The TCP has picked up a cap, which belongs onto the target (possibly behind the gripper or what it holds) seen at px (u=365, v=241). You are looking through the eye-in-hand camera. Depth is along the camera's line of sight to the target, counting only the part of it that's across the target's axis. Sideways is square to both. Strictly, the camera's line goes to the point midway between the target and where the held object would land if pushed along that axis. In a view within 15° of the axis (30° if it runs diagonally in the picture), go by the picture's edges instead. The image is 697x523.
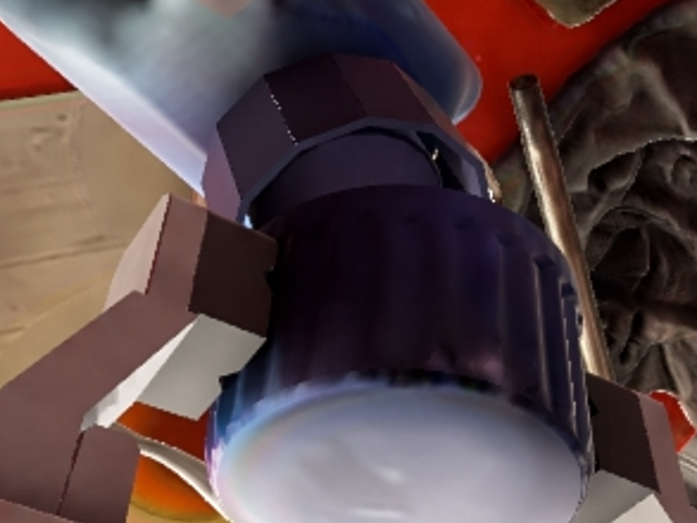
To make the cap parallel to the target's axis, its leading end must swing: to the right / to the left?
Left
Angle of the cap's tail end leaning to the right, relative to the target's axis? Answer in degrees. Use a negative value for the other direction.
-21.4
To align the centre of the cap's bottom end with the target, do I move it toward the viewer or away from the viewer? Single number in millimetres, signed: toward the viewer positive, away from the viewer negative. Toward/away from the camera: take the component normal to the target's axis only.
0
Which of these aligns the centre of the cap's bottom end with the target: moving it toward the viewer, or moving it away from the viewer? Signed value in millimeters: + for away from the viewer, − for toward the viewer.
0
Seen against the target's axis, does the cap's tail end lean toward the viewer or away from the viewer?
Away
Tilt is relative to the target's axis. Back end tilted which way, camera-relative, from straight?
Away from the camera.
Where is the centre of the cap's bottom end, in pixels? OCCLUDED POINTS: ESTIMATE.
[400, 312]
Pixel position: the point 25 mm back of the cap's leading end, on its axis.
[398, 481]
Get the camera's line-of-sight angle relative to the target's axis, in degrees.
38.8°
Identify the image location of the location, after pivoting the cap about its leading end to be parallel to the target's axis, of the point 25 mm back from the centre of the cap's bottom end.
[468, 446]
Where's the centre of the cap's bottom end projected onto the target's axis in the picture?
[401, 312]
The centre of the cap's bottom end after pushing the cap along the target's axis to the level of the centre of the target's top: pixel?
[364, 240]
